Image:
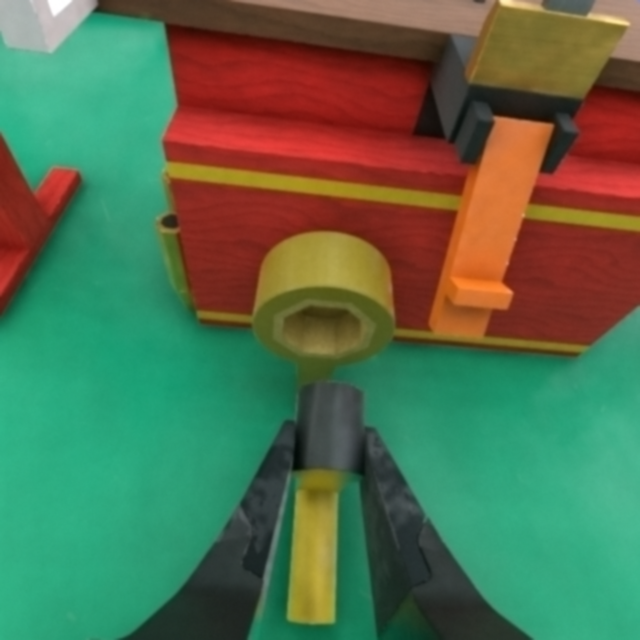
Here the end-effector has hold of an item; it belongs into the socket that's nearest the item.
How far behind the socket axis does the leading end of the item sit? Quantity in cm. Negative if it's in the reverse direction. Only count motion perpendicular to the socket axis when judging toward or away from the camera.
1.44
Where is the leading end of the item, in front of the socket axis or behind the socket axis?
Behind
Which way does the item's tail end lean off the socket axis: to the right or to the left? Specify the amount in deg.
Left, 1 degree
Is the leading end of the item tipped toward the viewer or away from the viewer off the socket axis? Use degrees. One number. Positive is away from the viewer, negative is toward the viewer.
-5
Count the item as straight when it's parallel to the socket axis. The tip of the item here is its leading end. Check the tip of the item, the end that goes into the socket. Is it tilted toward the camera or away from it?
Toward the camera
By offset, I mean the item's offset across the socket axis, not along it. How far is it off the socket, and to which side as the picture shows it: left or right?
2.9 mm to the right
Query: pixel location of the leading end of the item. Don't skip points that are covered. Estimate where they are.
(330, 393)
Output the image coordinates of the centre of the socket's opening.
(323, 332)
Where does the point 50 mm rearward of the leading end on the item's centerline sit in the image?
(323, 563)
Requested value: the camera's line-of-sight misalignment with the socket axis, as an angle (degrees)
56 degrees
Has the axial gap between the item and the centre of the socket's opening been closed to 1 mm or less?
No
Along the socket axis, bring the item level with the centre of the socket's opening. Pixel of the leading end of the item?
(331, 354)
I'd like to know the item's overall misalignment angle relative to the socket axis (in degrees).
5 degrees
